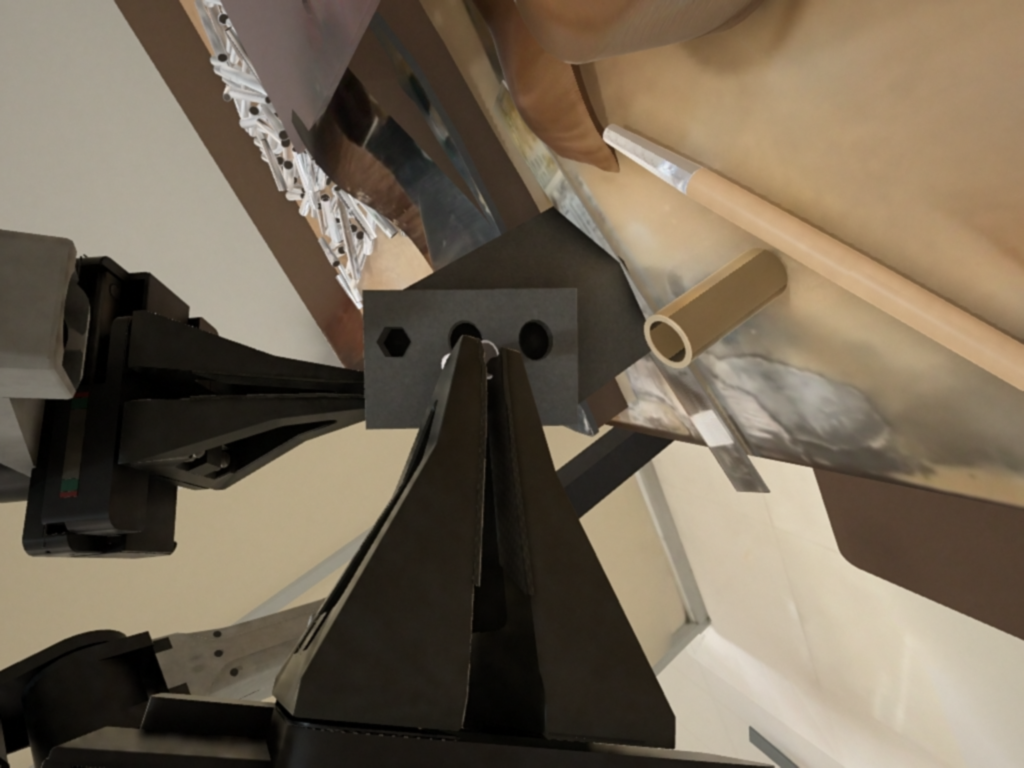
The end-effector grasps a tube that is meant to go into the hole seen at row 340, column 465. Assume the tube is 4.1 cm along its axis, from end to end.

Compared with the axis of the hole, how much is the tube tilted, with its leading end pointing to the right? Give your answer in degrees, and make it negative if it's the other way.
-15.0
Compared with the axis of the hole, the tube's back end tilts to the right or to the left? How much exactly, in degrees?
15.0° right
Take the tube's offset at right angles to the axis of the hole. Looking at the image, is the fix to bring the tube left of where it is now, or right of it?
The fix is to bring it right.
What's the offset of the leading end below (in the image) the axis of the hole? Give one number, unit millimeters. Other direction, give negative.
7.3
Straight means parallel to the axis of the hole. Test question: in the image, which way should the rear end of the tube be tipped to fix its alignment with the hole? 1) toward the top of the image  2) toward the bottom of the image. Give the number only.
2
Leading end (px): (449, 365)
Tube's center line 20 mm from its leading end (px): (465, 362)
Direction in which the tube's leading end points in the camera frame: [-0.30, 0.00, 0.95]
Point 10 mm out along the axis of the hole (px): (464, 339)
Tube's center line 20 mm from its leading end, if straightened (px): (444, 366)
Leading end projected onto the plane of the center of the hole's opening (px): (451, 365)
